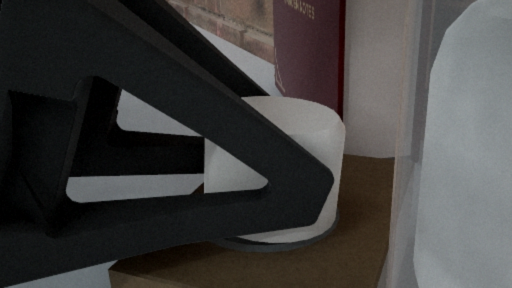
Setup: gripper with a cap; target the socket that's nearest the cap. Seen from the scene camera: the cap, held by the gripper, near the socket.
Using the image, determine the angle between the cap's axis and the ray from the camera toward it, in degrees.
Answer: 61 deg

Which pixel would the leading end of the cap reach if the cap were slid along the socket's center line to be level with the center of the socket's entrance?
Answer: [269, 220]

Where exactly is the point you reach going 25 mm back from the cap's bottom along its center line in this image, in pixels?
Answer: [273, 127]

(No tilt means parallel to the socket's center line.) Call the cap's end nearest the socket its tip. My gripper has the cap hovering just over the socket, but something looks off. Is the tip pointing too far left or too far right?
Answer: Too far left.

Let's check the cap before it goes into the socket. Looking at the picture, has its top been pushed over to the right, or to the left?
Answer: Right

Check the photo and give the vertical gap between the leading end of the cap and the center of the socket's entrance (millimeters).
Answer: 4.0 mm

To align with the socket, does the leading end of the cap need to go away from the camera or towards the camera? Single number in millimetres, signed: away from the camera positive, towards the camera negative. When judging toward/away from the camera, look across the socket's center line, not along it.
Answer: 5.5

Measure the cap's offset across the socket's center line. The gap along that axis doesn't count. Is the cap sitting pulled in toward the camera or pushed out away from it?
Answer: Pulled in toward the camera, 5.5 mm.

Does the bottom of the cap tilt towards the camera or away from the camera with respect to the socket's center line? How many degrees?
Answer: Towards, 1 deg

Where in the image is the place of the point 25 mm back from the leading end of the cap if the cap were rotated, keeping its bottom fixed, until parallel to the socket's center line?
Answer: [266, 127]

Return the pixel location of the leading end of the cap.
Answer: [269, 208]

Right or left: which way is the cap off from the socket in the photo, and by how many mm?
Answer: Right, 1.9 mm

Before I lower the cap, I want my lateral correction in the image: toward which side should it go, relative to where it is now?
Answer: The left.

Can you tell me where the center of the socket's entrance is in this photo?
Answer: [263, 211]

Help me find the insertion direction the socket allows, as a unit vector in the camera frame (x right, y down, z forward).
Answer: [0.04, 0.92, 0.38]
